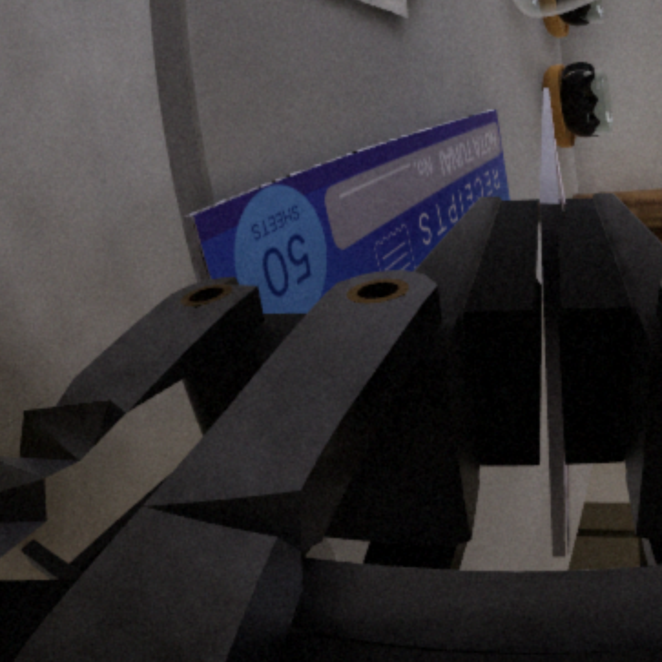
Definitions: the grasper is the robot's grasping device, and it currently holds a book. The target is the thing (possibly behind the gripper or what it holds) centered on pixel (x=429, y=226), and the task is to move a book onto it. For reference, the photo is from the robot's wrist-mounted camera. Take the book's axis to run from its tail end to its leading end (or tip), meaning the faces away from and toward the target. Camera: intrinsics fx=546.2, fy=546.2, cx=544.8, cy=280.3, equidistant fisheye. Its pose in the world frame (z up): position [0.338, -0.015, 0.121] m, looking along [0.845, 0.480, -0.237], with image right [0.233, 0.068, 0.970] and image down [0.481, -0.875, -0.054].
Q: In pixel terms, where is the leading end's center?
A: (545, 215)
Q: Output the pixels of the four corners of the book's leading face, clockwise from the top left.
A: (543, 88), (547, 218), (552, 556), (539, 203)
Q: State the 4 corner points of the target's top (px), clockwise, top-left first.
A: (188, 215), (496, 108), (516, 231), (297, 499)
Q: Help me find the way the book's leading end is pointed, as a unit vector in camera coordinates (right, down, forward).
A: [-1.00, 0.03, 0.01]
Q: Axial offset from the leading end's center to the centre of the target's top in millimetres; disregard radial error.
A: 61.6 mm
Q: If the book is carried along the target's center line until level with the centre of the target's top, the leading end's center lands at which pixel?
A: (419, 227)
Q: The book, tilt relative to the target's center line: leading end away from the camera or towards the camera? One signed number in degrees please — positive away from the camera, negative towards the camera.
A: -13
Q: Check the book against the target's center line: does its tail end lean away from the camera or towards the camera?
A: away
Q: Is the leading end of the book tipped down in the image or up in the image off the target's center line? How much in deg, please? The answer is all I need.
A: 3° up
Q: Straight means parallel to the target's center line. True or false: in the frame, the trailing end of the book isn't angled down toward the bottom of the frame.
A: False
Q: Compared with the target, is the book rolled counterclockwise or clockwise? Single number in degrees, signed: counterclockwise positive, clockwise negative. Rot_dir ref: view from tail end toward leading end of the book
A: 3
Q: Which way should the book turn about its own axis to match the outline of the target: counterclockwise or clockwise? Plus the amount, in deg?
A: 3° clockwise
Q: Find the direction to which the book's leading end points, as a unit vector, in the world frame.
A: [-0.21, -0.09, -0.97]
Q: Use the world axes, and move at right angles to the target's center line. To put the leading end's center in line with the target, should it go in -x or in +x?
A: +x
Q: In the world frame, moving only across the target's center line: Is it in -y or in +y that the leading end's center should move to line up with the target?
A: +y
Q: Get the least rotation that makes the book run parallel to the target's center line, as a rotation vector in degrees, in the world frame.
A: [5, -12, 0]
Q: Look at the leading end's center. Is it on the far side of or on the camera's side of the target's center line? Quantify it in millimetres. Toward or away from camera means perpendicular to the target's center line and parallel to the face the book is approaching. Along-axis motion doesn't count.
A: 11.3 mm to the camera's side
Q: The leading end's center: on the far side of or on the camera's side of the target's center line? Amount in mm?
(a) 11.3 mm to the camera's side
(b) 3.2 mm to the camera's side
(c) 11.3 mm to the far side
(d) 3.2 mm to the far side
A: a
